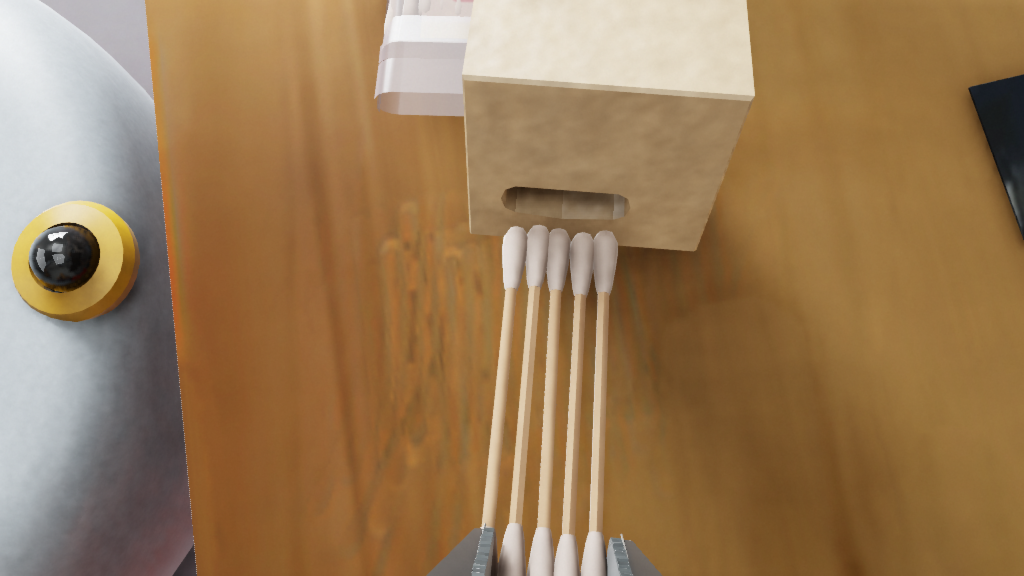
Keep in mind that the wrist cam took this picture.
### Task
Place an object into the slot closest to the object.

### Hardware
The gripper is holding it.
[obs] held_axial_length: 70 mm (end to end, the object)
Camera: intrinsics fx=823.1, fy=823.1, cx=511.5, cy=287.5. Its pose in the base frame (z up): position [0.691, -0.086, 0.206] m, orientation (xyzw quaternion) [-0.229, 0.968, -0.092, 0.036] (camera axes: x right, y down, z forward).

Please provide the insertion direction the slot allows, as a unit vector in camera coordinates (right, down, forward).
[0.08, -0.86, 0.51]

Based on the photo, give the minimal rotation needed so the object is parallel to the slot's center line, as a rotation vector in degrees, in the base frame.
[0, 0, 0]

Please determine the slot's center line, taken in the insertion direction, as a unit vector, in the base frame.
[0.36, -0.87, -0.34]

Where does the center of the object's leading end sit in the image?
[562, 228]

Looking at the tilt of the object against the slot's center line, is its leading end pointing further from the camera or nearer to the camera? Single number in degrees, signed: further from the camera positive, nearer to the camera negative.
-0.3

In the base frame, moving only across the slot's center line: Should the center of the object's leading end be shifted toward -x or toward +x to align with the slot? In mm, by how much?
-x, 0.5 mm

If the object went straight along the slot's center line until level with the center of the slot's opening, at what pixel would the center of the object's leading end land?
[564, 197]

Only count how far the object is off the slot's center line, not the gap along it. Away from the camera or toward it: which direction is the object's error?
Toward the camera.

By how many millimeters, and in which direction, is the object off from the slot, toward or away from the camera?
2.3 mm toward the camera

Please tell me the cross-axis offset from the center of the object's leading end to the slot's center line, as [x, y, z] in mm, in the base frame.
[-0.5, 0.6, -2.2]

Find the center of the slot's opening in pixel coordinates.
[565, 205]

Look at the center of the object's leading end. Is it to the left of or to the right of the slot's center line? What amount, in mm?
Left, 0.2 mm

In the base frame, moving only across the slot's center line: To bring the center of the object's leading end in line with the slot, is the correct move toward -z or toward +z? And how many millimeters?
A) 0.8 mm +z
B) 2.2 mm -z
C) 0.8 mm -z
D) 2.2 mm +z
B

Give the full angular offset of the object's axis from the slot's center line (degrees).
0.3°
